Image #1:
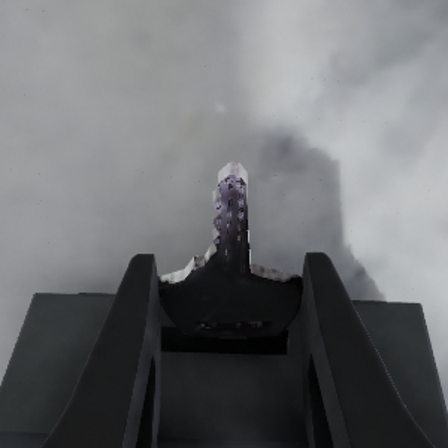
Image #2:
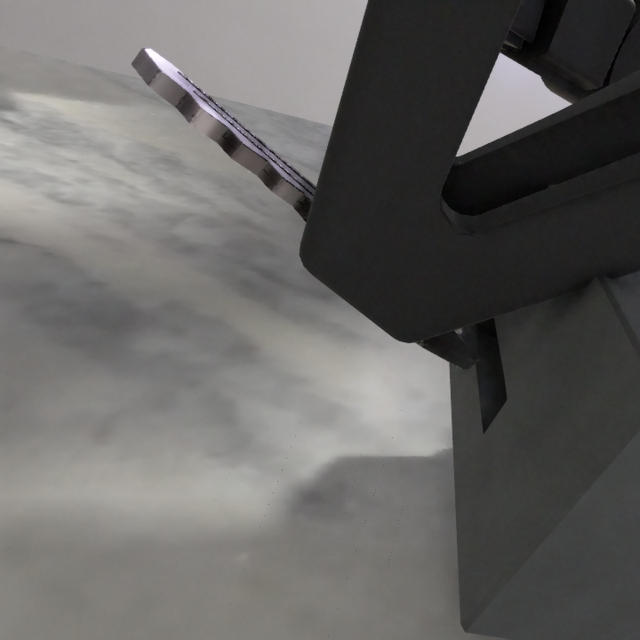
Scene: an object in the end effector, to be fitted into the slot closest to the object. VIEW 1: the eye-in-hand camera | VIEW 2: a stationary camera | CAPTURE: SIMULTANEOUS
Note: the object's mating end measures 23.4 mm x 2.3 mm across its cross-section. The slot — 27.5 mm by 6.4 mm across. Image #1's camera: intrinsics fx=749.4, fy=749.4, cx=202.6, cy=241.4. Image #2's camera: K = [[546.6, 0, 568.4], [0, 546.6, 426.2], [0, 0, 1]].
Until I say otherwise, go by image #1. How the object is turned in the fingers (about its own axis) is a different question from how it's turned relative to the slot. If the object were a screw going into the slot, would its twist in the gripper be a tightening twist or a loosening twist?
It would be a tightening twist of 2 degrees.
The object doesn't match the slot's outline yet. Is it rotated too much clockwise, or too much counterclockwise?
It's rotated too much counterclockwise.
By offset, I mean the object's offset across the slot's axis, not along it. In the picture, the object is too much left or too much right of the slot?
Too much right
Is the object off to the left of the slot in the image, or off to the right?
It's off to the right.
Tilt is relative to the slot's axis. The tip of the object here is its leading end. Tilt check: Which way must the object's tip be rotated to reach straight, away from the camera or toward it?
The tip must be rotated 18° toward the camera.
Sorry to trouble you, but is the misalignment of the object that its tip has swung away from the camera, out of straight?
Yes
